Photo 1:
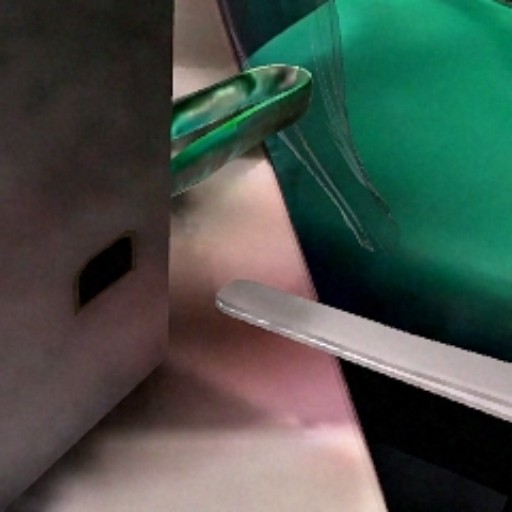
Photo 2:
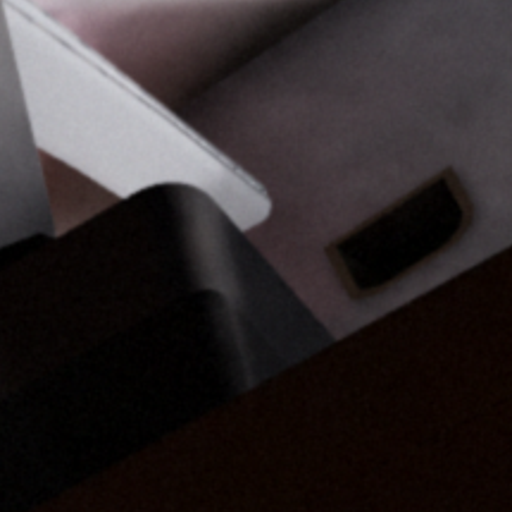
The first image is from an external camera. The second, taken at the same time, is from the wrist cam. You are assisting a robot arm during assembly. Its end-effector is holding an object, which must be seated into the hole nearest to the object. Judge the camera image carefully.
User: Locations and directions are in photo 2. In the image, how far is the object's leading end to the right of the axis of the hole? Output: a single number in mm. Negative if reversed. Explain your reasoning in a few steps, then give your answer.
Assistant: Leading end at (238, 222), hole at (402, 237)
Gap along the axis ≈ 12.8 mm
Pushed straight in, it lands at (293, 259)
Its miss has a component of 111.0 px to the left
Scale that way ≈ 10.25 px/mm
Offset = 111.0 / 10.25 = 10.8 mm
Final answer: -10.8

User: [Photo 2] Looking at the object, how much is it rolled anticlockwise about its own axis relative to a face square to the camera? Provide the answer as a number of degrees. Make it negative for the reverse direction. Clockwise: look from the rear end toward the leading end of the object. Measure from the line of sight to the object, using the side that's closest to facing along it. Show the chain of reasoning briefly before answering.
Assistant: Across its leading end, its midline runs from (202, 241) to (274, 203)
Square to the camera, that would run from (215, 257) to (260, 187)
So it's rolled about 33° clockwise
Final answer: -33

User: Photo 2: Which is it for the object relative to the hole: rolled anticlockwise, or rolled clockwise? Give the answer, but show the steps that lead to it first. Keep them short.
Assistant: Across its leading end, its midline runs from (202, 241) to (274, 203)
Matched to the hole, that would run from (203, 244) to (272, 199)
So it's rolled about 6° clockwise
Final answer: Clockwise

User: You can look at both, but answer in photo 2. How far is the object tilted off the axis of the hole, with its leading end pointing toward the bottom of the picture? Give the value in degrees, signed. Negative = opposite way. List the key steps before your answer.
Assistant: Leading end at (238, 222)
30 mm back along its center line: (93, 128)
If it were straight, that would be at (87, 121)
The difference has a component of 7.8 px toward the bottom of the picture
At about 11.86 px/mm, that's 7.8 / 11.86 = 0.7 mm
Its rear end leans asin(0.7 / 30) = 1° that way, so its leading end points toward the top of the picture
Final answer: -1

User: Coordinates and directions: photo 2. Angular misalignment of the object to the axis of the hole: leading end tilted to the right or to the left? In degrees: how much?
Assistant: Left, 1 deg
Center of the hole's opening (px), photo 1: (106, 268)
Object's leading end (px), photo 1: (226, 291)
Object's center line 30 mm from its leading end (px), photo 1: (439, 361)
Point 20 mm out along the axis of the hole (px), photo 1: (240, 317)
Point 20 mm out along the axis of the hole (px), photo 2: (320, 175)
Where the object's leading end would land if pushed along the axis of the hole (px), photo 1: (148, 263)

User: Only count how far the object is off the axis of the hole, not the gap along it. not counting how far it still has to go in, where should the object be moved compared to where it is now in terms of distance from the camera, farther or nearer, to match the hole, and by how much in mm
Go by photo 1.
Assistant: nearer, 10.5 mm

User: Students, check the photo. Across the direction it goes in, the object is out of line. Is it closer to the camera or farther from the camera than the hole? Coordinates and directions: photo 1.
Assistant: Farther
